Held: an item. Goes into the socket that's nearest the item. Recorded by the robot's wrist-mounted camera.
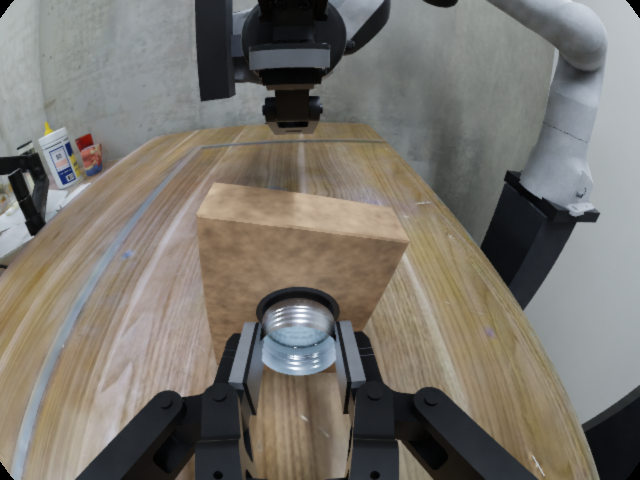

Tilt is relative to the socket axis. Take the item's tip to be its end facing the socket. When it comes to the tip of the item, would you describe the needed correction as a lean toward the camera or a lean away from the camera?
Toward
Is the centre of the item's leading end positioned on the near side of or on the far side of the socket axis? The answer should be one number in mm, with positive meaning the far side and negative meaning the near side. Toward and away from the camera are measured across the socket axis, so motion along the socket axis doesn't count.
0.1
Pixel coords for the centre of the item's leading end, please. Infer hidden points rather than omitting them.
[298, 324]
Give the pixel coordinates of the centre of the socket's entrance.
[298, 315]
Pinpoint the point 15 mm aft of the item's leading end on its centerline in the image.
[298, 347]
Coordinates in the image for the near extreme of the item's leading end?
[297, 296]
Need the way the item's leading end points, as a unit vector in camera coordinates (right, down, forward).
[-0.06, -0.46, 0.88]
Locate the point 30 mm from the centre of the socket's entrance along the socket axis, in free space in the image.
[300, 368]
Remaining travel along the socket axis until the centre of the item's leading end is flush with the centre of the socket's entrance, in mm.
5.5 mm
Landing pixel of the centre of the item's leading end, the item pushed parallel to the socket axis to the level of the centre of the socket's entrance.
[297, 315]
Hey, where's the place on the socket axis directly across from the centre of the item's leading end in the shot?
[298, 324]
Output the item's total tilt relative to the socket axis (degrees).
9°
